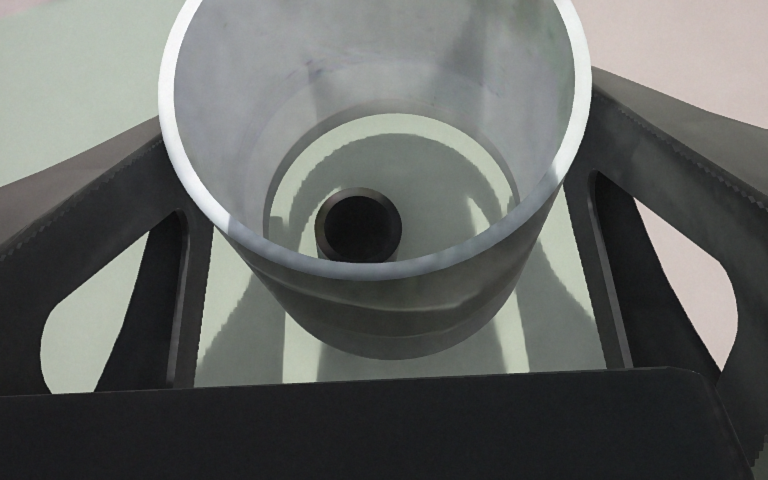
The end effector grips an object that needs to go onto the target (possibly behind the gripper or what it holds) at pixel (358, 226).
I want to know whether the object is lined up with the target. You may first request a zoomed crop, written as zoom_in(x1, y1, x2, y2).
zoom_in(90, 80, 490, 480)
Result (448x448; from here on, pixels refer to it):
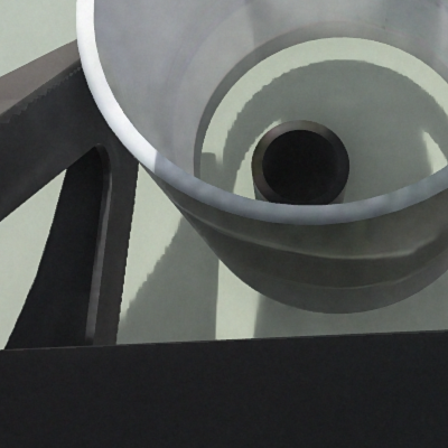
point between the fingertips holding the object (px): (327, 43)
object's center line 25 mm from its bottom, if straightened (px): (347, 104)
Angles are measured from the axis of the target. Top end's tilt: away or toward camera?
toward
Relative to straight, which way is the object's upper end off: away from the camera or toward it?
Its upper end is off toward the camera.
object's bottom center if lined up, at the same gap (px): (300, 157)
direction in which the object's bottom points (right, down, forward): [0.06, 0.31, 0.95]
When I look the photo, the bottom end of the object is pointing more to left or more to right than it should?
right
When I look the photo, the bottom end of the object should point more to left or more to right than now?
left
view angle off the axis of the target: 20°
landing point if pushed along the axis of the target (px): (337, 169)
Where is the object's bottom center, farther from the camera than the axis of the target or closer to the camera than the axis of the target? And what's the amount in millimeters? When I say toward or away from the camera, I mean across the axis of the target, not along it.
0.3 mm closer
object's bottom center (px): (338, 163)
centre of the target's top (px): (300, 164)
